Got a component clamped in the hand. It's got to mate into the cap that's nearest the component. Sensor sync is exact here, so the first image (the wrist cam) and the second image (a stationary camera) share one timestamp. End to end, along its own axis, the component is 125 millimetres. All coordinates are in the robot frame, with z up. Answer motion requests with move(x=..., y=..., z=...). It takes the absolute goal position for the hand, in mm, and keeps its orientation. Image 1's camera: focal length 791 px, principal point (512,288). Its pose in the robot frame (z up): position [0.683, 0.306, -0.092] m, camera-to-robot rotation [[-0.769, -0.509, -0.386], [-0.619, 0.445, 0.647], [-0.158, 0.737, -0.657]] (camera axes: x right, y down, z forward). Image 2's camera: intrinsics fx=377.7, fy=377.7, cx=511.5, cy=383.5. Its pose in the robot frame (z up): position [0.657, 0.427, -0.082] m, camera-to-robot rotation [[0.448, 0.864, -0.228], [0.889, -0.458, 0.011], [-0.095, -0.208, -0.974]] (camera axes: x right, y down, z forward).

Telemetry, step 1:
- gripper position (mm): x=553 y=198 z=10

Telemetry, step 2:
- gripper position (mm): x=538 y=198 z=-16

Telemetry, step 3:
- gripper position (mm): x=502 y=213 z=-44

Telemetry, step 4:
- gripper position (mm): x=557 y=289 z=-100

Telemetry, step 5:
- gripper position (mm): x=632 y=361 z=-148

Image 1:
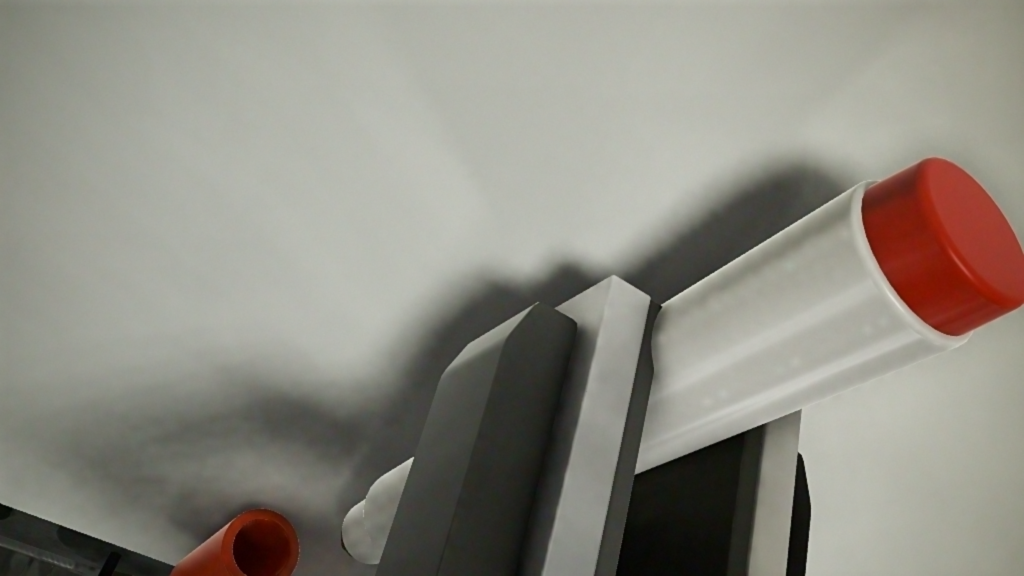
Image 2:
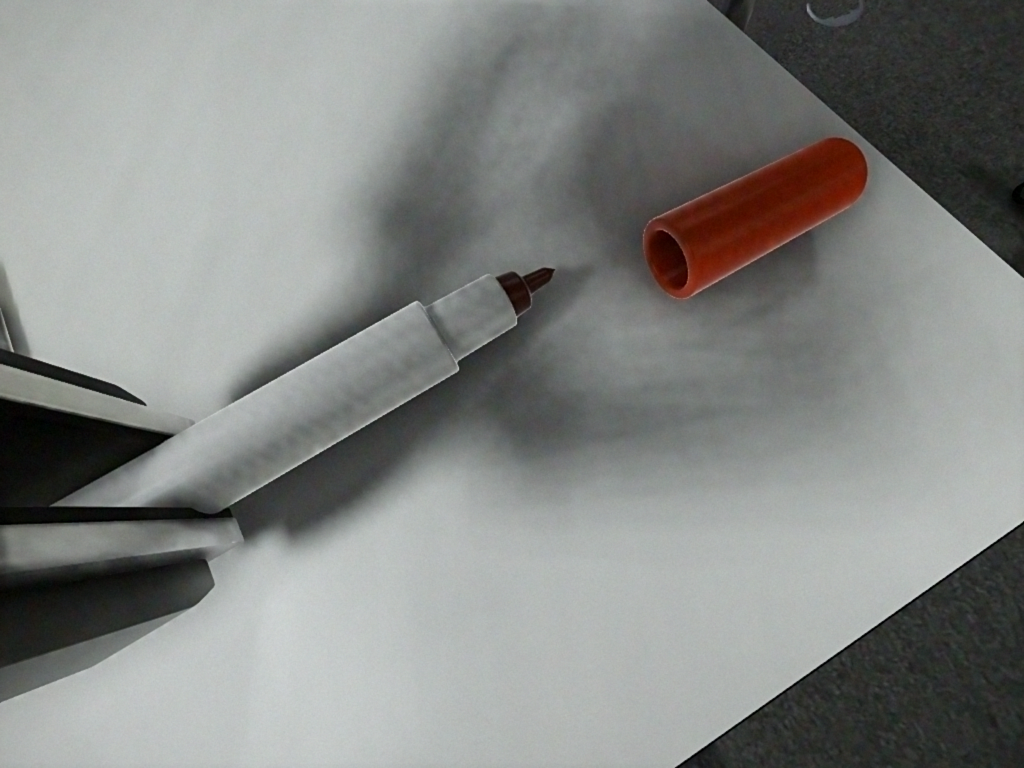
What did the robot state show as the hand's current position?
x=632 y=361 z=-148

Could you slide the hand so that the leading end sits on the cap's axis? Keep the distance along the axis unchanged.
move(x=641, y=361, z=-149)

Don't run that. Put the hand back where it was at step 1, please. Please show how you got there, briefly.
Now at x=632 y=361 z=-148
Move by x=-79 y=-163 z=158
x: 632 - 79 = 553
y: 361 - 163 = 198
z: -148 + 158 = 10
So: move(x=553, y=198, z=10)
